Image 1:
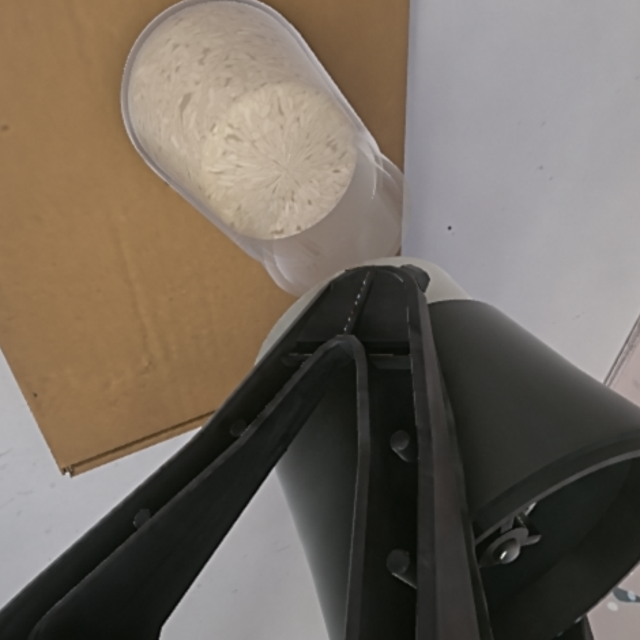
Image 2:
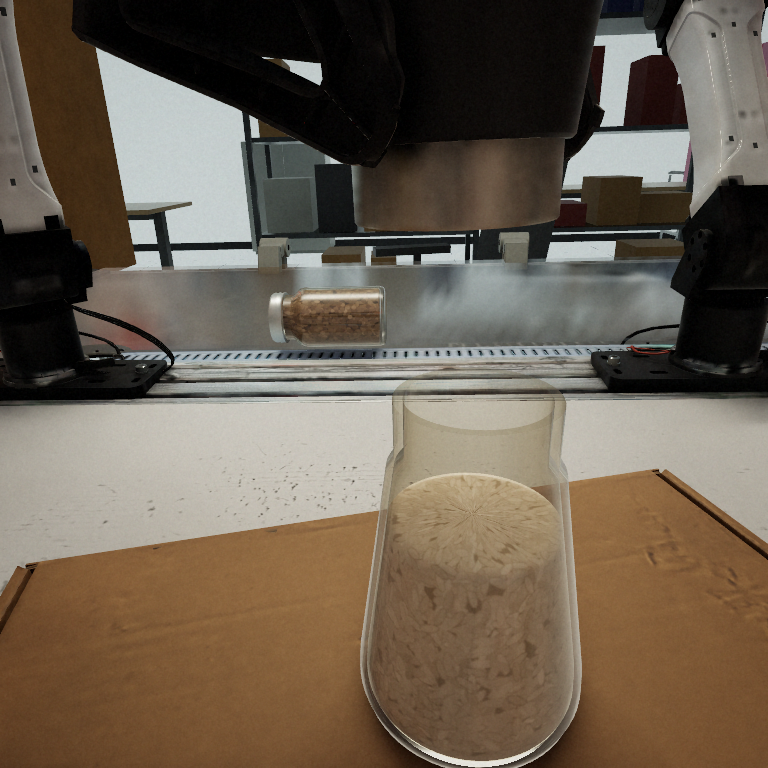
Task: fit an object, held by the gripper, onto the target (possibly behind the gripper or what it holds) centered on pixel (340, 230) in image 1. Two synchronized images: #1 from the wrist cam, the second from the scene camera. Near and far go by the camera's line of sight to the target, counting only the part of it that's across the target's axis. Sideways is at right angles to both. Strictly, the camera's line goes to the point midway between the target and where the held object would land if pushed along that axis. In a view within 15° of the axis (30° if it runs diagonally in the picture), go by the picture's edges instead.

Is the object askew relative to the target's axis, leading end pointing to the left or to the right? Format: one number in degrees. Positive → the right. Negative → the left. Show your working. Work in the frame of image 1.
Leading end at (360, 355)
50 mm back along its center line: (512, 559)
If it were straight, that would be at (514, 555)
The difference has a component of 4.0 px to the left
At about 6.49 px/mm, that's 4.0 / 6.49 = 0.6 mm
Its rear end leans asin(0.6 / 50) = 1° that way, so its leading end points to the right
Final answer: 1
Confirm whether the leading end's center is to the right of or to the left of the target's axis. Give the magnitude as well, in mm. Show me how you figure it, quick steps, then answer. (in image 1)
Leading end at (360, 355), target at (340, 230)
Gap along the axis ≈ 38.9 mm
Pushed straight on, it lands at (282, 252)
Its miss has a component of 58.8 px to the left
Scale that way ≈ 4.23 px/mm
Offset = 58.8 / 4.23 = 13.9 mm
Final answer: left, 13.9 mm
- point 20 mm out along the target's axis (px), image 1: (381, 276)
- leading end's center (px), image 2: (454, 219)
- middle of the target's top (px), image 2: (477, 396)
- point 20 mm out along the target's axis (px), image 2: (480, 313)
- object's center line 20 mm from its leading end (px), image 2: (455, 124)
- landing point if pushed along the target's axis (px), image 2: (452, 374)
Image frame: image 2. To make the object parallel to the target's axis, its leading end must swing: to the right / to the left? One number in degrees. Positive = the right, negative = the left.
-1
